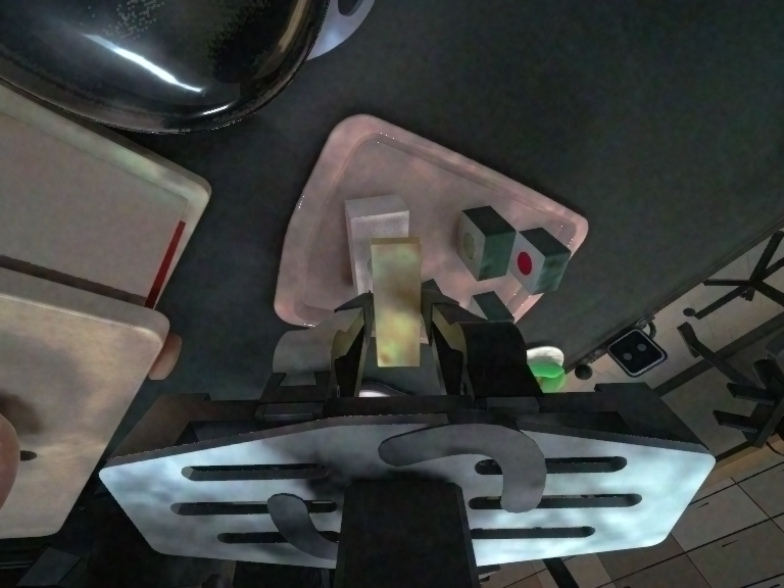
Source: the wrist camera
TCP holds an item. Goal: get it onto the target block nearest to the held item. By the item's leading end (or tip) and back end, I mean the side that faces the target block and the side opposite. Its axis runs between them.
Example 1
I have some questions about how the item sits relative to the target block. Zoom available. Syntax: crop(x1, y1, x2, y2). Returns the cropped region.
crop(320, 190, 500, 370)
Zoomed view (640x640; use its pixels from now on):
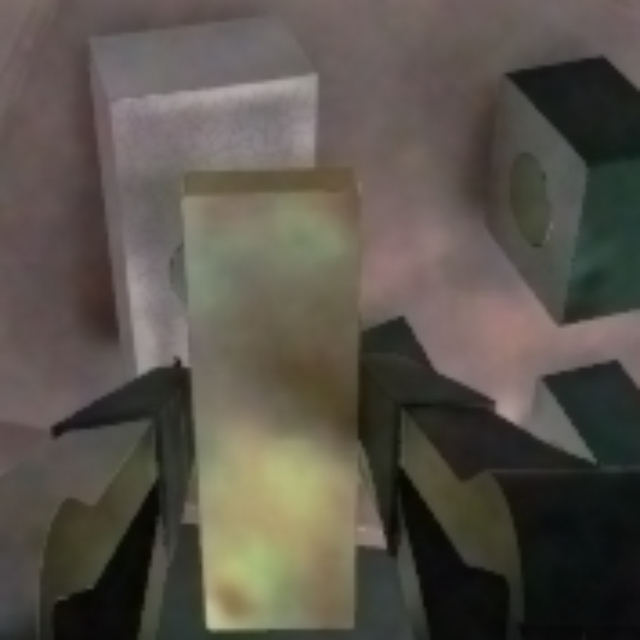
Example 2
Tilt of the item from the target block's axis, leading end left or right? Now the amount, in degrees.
right, 10°
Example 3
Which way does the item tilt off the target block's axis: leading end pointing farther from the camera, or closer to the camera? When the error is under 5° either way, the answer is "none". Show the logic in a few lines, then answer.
Leading end at (275, 401)
10 mm back along its center line: (276, 435)
If it were straight, that would be at (293, 445)
The difference has a component of 13.2 px closer to the camera
At about 4.58 px/mm, that's 13.2 / 4.58 = 2.9 mm
Its back end leans asin(2.9 / 10) = 17° that way, so its leading end points farther from the camera
So: farther
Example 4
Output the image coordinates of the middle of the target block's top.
(222, 269)
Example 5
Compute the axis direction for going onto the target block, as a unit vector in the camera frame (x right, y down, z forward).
[-0.26, -0.64, 0.72]
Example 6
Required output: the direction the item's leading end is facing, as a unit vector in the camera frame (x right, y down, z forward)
[0.01, -0.48, 0.88]
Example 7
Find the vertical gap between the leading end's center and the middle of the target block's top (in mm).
35.9 mm
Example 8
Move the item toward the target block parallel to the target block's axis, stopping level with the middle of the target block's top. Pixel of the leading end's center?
(221, 268)
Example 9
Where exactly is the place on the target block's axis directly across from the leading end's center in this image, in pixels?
(276, 402)
